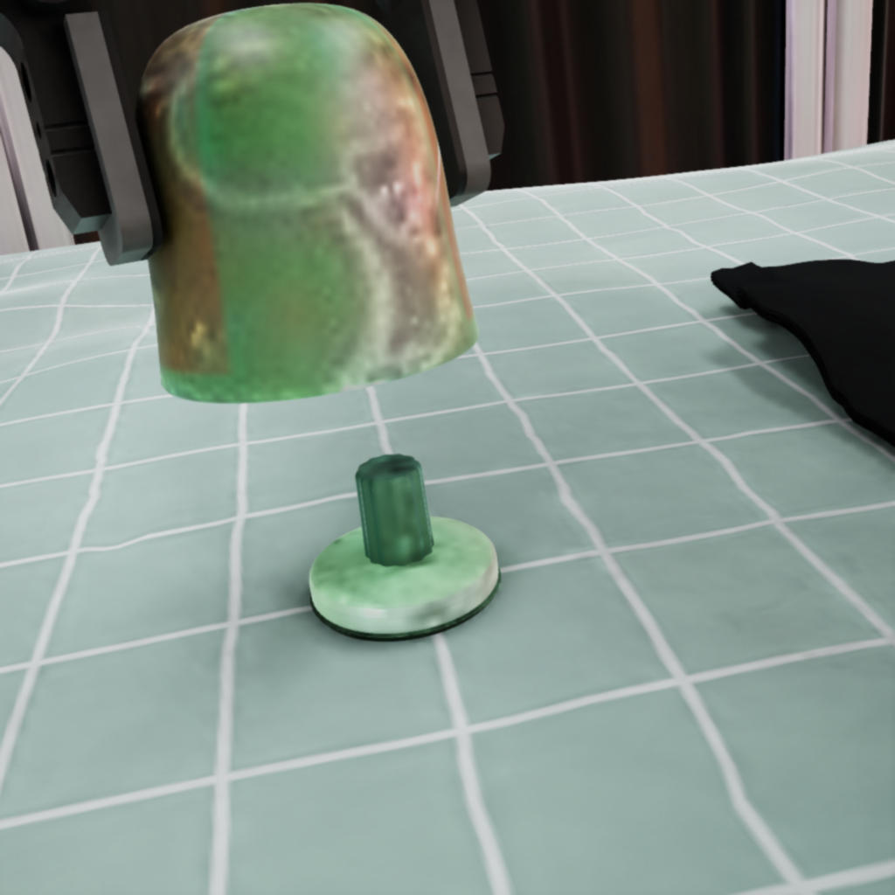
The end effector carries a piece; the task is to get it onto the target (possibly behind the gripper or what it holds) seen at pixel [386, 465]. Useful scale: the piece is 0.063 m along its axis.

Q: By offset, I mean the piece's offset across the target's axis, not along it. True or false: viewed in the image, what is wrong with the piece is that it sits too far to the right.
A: False
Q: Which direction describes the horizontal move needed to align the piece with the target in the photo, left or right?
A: Right
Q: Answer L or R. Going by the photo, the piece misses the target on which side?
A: L
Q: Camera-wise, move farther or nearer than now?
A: Nearer
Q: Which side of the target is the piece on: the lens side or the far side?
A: the far side
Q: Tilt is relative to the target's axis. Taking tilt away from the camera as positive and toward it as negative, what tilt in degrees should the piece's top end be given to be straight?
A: -6°
